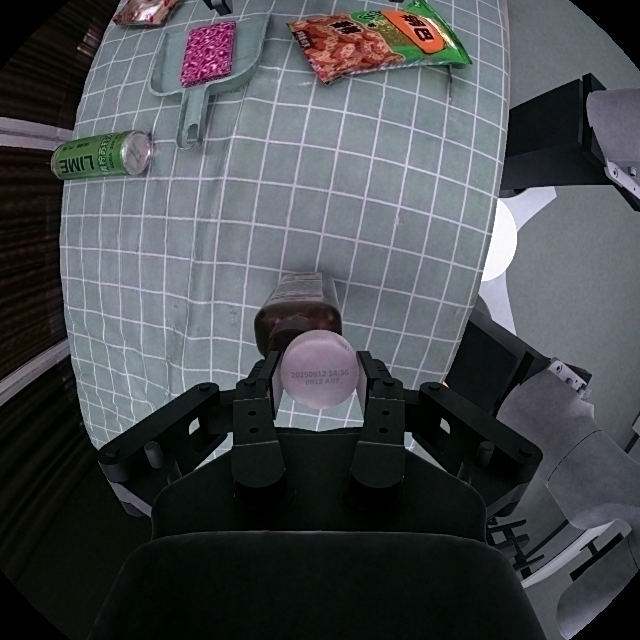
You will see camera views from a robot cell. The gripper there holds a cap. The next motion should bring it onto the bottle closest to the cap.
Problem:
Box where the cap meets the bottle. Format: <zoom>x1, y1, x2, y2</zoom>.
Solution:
<zoom>230, 280, 410, 460</zoom>
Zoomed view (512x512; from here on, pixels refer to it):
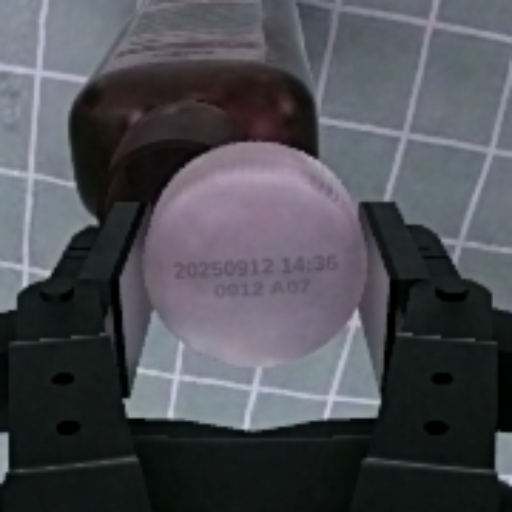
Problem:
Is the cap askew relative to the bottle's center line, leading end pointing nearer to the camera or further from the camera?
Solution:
Further
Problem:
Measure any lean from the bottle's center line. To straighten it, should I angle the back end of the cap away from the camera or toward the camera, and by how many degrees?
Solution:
Away from the camera, 6 degrees
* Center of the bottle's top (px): [178, 216]
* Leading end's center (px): [255, 241]
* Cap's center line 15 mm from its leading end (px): [254, 274]
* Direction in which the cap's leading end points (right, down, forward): [0.00, -0.24, 0.97]
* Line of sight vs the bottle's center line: 28°
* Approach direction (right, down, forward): [0.01, -0.34, 0.94]
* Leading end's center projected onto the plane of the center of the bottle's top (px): [255, 224]
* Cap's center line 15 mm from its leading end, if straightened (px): [254, 281]
